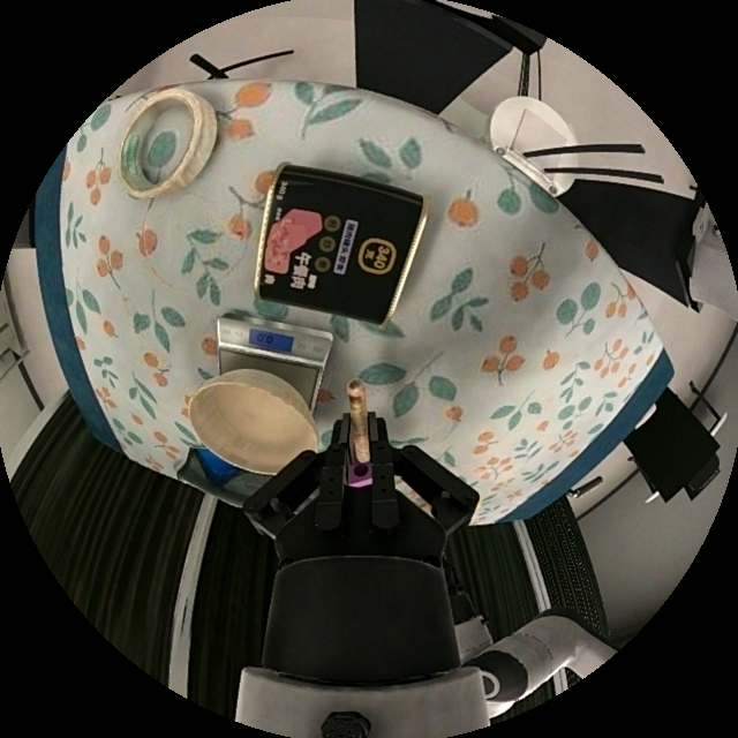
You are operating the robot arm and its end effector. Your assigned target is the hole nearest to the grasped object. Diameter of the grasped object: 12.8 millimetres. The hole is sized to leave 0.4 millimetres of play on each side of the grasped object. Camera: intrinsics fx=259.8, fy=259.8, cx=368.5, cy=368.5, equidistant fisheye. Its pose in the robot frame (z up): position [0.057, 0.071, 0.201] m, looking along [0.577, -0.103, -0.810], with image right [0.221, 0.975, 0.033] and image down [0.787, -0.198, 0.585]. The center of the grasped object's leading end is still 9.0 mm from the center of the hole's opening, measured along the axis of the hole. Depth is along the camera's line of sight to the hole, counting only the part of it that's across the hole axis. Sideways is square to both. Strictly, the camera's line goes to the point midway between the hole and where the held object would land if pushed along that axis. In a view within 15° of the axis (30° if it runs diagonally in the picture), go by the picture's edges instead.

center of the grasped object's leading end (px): [364, 458]
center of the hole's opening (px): [361, 470]
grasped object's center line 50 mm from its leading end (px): [359, 419]
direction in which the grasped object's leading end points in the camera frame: [0.05, 0.83, 0.56]
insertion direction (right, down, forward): [0.22, 0.79, 0.58]
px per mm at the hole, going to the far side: 0.9
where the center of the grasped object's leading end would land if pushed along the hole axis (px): [366, 463]
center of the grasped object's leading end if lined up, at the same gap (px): [358, 465]
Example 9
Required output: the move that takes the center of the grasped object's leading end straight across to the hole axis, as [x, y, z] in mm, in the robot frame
[0.0, -5.2, 6.8]
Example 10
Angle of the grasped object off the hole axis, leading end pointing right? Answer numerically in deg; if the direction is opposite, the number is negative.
-10
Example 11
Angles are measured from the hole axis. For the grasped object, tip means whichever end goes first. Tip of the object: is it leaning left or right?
Left.
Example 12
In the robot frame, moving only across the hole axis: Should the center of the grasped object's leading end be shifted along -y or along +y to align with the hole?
-y
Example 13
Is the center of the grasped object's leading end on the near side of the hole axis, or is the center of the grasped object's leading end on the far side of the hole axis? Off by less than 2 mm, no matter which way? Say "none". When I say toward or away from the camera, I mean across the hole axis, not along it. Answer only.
far side
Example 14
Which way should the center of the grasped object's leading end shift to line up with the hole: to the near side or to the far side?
near side
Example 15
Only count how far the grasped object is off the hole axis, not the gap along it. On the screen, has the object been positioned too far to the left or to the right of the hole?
It has been positioned too far to the right.
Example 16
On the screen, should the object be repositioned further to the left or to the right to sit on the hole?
It should be repositioned further to the left.
